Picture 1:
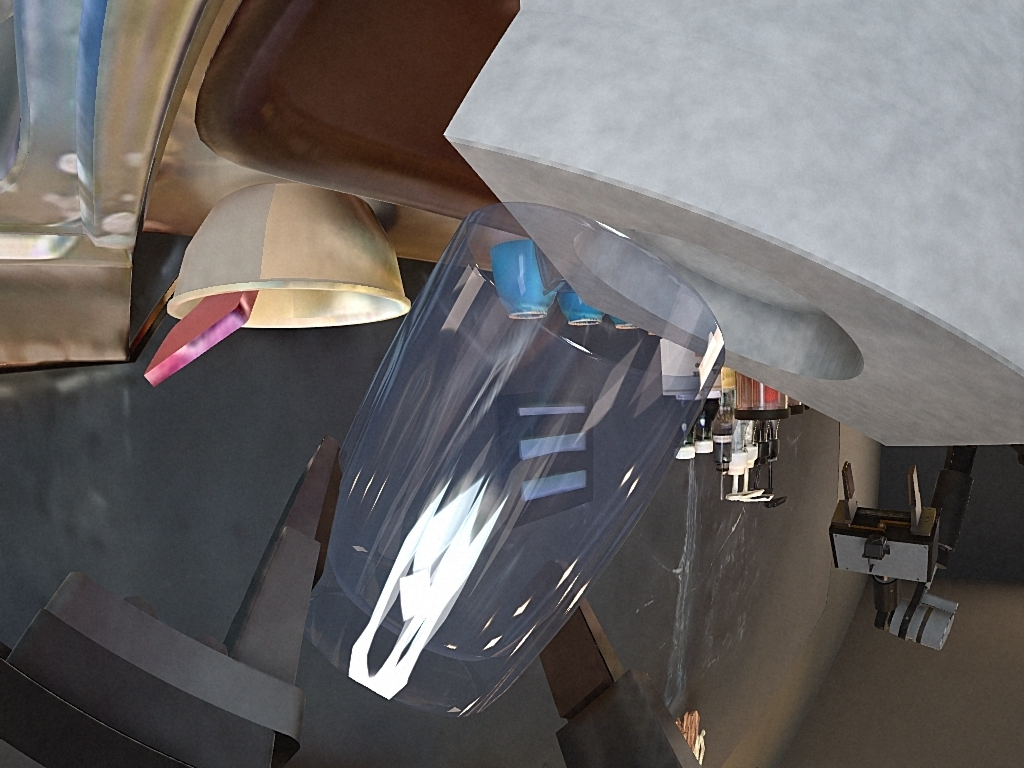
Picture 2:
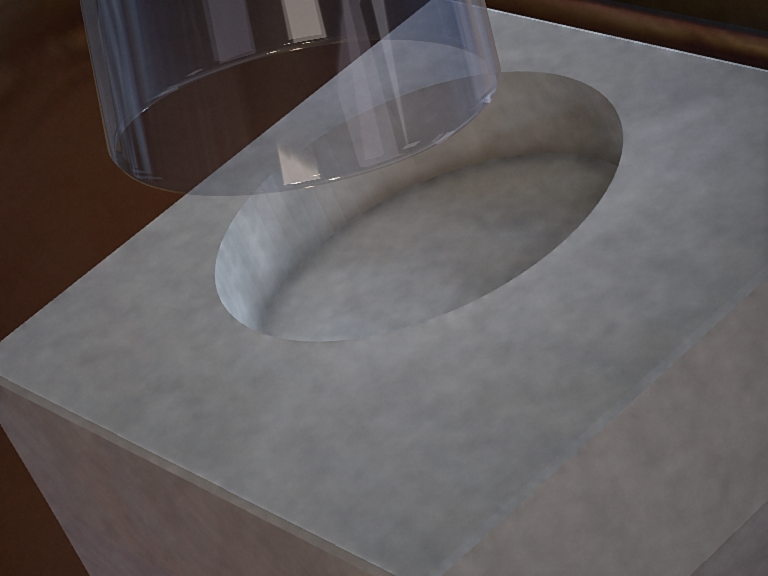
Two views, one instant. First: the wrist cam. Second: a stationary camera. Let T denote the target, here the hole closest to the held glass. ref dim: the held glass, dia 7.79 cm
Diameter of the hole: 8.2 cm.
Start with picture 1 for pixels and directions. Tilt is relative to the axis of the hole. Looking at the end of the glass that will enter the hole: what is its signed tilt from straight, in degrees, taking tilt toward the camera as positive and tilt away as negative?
-14°
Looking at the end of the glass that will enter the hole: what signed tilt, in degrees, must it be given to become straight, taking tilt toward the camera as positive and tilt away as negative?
14°
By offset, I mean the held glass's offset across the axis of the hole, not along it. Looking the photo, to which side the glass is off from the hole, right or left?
Left
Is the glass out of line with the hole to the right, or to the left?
left
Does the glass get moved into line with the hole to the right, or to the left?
right
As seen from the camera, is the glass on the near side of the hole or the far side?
far
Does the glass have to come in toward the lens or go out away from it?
in
